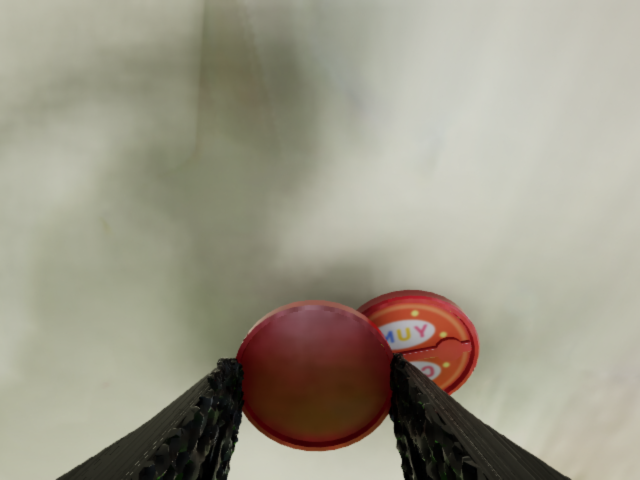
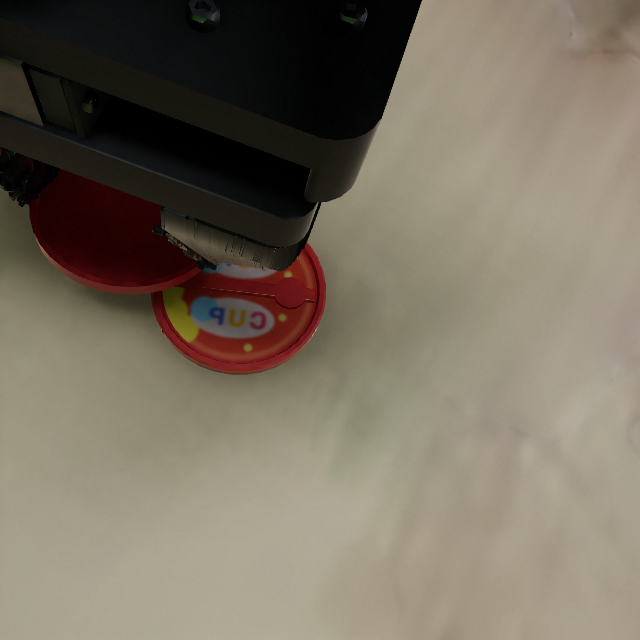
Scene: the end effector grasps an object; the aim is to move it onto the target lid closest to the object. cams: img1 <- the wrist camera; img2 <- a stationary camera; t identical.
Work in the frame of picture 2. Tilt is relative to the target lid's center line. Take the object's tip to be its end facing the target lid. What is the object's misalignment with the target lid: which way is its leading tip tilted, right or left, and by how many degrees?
Left, 5 degrees
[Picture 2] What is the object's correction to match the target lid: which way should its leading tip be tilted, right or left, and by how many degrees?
Right, 5 degrees
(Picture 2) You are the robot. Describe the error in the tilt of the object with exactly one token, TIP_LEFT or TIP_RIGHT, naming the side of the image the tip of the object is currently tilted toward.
TIP_LEFT
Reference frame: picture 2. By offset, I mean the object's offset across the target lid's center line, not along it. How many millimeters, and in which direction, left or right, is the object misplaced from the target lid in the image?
26 mm, left
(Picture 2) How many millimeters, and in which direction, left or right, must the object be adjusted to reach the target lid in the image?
26 mm, right
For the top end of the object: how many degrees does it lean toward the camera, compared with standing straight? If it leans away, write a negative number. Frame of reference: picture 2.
-8°
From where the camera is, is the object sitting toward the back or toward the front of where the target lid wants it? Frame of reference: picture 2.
back
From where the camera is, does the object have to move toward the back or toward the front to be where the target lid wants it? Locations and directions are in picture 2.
front
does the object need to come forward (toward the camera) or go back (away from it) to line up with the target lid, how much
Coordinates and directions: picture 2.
forward, 19 mm
